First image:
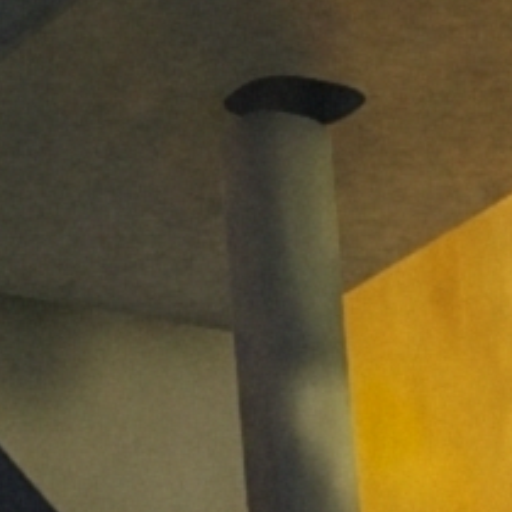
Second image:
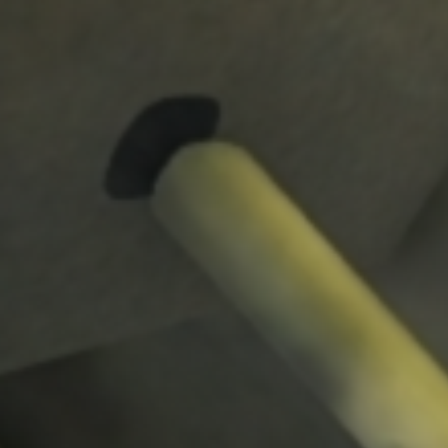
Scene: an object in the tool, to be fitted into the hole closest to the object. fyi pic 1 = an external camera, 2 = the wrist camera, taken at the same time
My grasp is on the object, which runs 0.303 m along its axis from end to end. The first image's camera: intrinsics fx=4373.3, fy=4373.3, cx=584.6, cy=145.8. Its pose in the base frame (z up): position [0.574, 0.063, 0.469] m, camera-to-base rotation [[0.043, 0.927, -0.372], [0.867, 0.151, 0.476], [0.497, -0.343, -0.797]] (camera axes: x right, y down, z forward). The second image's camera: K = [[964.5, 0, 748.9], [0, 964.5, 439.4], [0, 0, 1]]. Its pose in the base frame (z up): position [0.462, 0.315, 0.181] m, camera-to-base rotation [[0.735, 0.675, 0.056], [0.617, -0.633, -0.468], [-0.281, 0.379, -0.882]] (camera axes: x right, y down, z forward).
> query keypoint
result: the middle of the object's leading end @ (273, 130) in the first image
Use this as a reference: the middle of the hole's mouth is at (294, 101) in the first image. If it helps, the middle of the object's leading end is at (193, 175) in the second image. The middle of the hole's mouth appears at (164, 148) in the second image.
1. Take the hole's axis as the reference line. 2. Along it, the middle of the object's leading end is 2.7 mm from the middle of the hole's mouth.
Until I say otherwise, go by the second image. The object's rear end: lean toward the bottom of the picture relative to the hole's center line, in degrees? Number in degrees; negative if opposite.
5
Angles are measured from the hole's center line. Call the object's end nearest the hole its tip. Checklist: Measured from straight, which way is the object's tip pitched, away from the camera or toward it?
The tip is pitched 6° away from the camera.
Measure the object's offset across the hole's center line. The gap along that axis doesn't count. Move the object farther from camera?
No
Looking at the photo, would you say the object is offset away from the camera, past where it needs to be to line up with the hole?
Yes
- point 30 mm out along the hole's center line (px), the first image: (299, 379)
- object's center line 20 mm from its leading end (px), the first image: (287, 303)
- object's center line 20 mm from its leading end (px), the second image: (317, 311)
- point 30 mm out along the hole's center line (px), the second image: (384, 346)
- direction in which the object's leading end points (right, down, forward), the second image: [-0.68, -0.73, 0.06]
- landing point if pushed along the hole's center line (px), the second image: (173, 157)
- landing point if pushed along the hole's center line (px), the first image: (273, 105)
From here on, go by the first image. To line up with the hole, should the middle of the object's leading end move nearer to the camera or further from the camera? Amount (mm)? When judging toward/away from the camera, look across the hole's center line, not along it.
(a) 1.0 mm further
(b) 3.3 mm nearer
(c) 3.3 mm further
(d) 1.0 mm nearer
d
